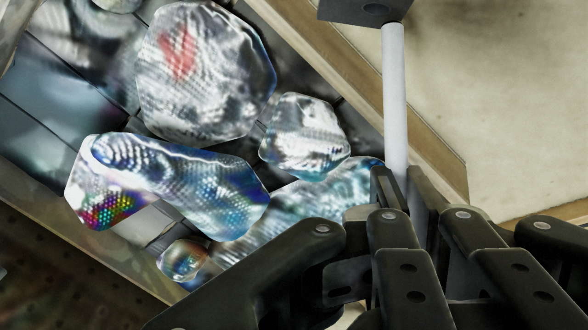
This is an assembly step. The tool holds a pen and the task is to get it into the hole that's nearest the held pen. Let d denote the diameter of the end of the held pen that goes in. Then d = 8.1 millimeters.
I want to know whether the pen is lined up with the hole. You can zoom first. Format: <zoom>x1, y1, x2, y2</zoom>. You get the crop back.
<zoom>330, 0, 480, 150</zoom>
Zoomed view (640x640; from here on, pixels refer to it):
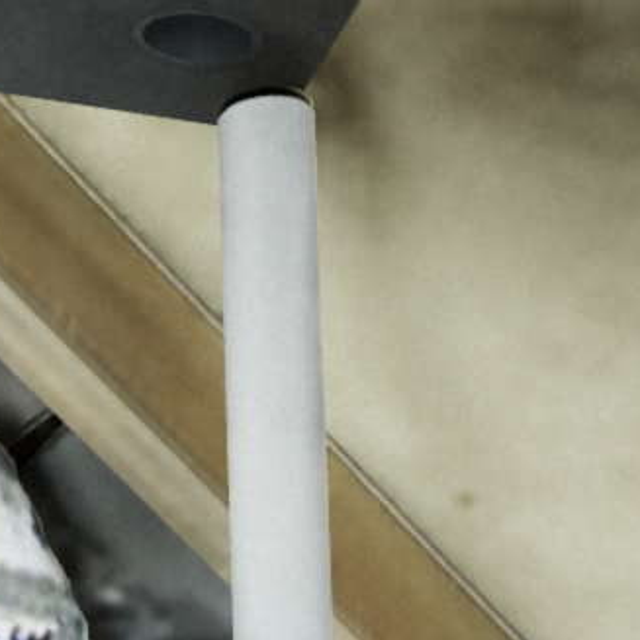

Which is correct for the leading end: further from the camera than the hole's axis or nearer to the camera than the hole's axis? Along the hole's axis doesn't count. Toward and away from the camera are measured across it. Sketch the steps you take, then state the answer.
Leading end at (265,102), hole at (198,38)
Gap along the axis ≈ 3.3 mm
Pushed straight in, it lands at (270,65)
Its miss has a component of 20.0 px further from the camera
Scale that way ≈ 4.89 px/mm
Offset = 20.0 / 4.89 = 4.1 mm
Answer: further

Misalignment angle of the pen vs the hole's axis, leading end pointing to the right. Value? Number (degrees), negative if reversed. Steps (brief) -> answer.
Leading end at (265,102)
30 mm back along its center line: (276,444)
If it were straight, that would be at (215,443)
The difference has a component of 60.1 px to the right
At about 11.97 px/mm, that's 60.1 / 11.97 = 5.0 mm
Its tail end leans asin(5.0 / 30) = 10° that way, so its leading end points to the left
Answer: -10
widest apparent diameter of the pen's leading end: 97 px
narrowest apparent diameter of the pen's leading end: 37 px
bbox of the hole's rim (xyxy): [142, 14, 253, 61]
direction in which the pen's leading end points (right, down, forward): [-0.01, -0.99, 0.10]
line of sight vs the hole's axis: 67°
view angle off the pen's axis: 68°
